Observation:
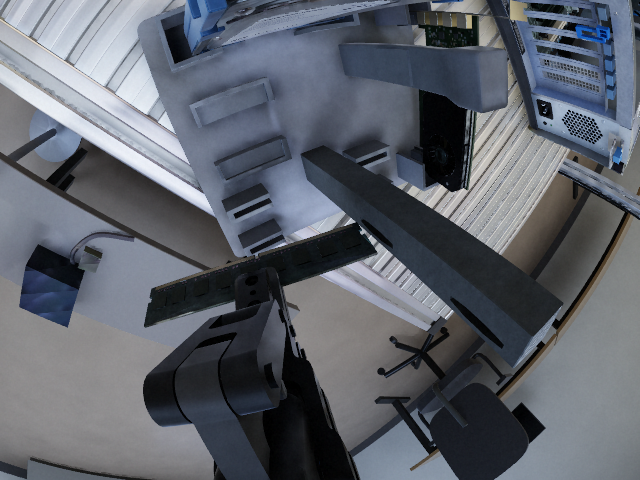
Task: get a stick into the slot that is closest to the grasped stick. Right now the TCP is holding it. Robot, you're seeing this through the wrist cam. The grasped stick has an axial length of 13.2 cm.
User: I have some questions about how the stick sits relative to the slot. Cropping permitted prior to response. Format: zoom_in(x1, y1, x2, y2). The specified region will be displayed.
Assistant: zoom_in(180, 100, 450, 370)
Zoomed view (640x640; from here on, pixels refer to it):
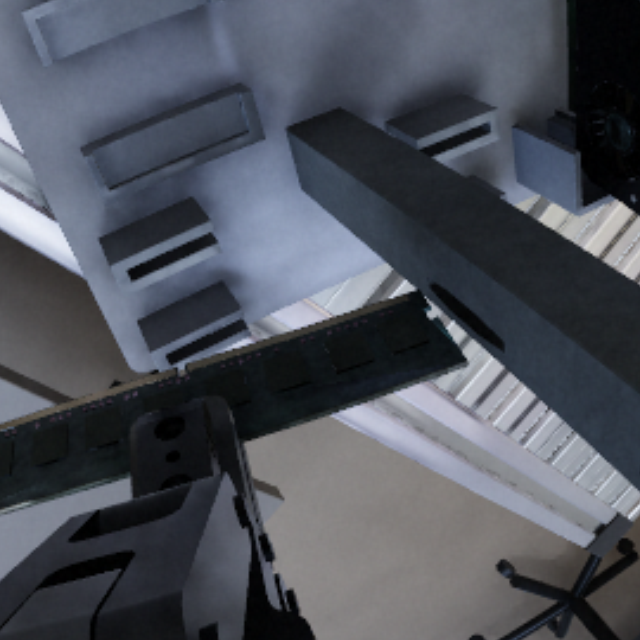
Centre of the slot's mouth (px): (463,313)
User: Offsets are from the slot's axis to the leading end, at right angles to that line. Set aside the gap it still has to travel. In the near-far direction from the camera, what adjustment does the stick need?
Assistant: Move it farther from the camera.
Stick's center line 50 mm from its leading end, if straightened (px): (247,419)
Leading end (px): (442,324)
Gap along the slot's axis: 8 mm
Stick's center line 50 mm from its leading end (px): (236,392)
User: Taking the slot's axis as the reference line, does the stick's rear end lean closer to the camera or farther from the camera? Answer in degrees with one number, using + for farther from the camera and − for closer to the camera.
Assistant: 7
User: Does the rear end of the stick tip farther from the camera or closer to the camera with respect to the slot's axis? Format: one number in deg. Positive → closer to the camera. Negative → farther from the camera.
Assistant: -7
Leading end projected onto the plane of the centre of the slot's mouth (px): (470,311)
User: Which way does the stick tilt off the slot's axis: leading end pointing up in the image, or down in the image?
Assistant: Down
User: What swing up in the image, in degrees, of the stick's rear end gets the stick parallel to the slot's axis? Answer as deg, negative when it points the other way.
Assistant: -8
